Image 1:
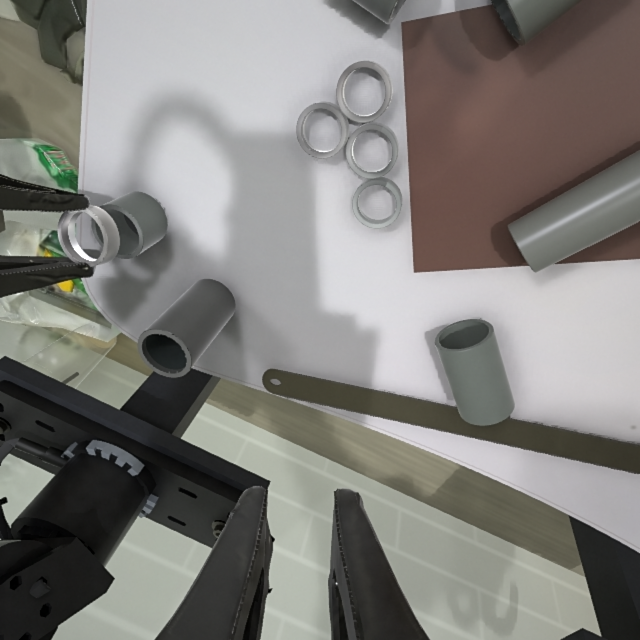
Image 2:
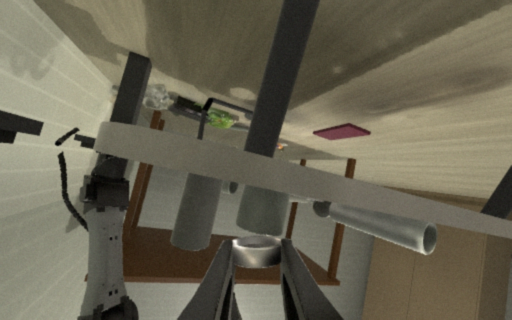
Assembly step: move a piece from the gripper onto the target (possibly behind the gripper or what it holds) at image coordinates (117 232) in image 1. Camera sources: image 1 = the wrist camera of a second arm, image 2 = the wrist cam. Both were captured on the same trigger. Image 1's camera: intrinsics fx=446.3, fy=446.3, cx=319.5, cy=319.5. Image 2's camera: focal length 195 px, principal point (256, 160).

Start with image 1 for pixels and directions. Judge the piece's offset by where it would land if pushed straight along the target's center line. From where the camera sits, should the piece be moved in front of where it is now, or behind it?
in front
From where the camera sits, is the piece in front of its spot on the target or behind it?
behind
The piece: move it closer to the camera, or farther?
Closer
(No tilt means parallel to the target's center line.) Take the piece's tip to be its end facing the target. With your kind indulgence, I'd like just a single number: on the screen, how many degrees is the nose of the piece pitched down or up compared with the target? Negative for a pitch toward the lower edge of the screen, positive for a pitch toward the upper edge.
-13.1°
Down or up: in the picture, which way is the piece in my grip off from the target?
up
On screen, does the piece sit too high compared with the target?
Yes
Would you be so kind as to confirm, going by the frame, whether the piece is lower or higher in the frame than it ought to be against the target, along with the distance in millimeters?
Higher, 3 mm
